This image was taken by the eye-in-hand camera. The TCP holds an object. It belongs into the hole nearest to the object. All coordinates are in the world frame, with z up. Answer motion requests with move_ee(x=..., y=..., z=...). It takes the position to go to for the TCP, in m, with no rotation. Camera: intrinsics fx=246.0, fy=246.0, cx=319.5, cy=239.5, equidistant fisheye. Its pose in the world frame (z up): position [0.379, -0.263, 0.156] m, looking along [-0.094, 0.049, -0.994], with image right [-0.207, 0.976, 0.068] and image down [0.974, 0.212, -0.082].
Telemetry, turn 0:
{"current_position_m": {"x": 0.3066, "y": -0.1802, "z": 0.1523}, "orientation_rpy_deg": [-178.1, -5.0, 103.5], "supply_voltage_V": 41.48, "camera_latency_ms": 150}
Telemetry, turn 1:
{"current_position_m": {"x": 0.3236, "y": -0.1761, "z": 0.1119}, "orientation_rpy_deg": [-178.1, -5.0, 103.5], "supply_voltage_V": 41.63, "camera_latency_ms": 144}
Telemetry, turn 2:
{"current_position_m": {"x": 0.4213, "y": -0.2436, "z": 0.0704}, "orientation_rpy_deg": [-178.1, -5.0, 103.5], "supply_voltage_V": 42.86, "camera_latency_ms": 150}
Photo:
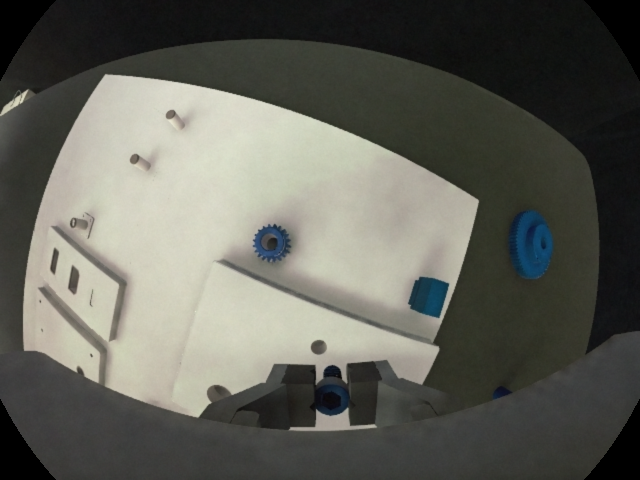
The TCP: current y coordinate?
-0.2436
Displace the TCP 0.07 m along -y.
move_ee(x=0.4213, y=-0.3136, z=0.0704)
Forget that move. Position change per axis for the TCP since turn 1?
{"x": 0.0977, "y": -0.0675, "z": -0.0415}
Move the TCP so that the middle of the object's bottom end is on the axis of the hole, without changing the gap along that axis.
move_ee(x=0.4220, y=-0.2472, z=0.0704)
